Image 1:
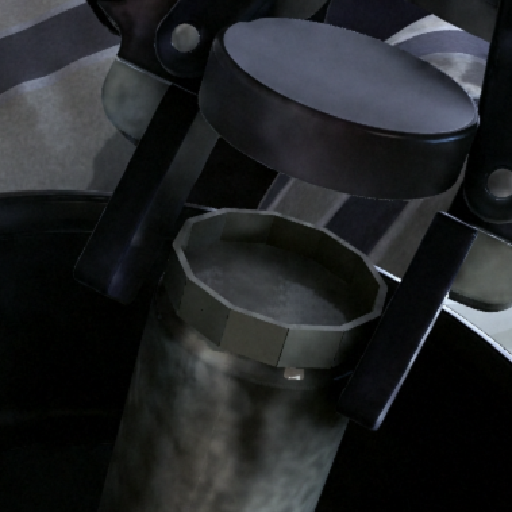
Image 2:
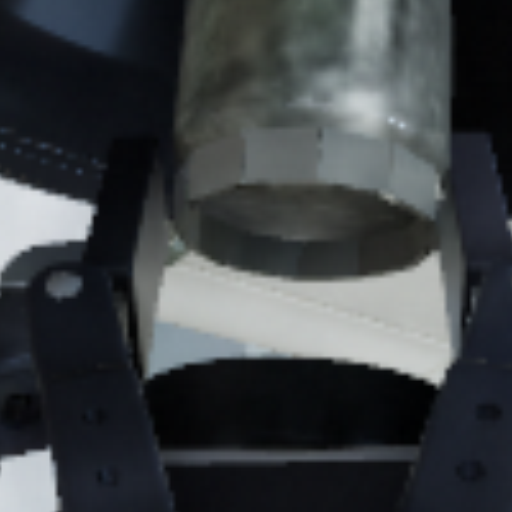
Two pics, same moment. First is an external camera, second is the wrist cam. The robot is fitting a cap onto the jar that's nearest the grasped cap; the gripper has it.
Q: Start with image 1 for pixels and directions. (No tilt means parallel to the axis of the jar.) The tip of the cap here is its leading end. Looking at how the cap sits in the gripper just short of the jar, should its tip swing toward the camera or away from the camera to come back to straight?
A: Its tip should swing 2° away from the camera.
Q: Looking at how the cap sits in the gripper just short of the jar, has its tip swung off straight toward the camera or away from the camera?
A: Its tip has swung 2° toward the camera.
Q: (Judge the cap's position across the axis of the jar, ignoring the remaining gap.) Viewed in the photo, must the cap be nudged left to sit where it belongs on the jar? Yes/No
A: Yes
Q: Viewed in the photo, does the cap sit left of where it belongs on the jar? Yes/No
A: No
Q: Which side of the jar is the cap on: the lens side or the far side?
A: the far side
